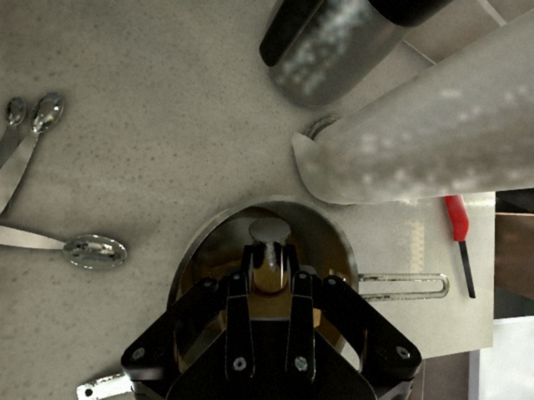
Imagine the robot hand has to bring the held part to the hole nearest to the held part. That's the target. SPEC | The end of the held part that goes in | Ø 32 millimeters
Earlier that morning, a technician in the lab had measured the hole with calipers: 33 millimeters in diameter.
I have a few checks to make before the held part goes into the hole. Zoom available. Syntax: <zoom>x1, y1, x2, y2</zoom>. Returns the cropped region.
<zoom>210, 180, 330, 300</zoom>
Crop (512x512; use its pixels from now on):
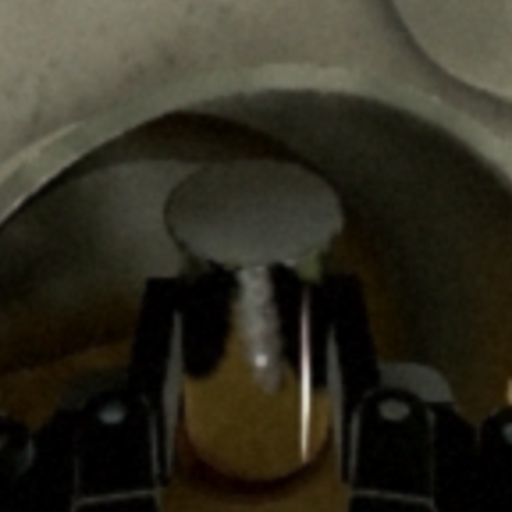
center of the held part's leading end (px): (257, 420)
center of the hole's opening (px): (248, 434)
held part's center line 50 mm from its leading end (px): (254, 247)
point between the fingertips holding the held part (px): (254, 313)
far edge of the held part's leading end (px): (255, 367)
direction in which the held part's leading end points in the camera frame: [0.02, 0.88, 0.47]
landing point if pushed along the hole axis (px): (257, 432)

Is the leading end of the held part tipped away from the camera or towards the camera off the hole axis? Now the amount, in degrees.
away, 4.4 deg

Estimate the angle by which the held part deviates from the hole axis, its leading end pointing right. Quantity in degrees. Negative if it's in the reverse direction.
-0.2
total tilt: 4.4 deg
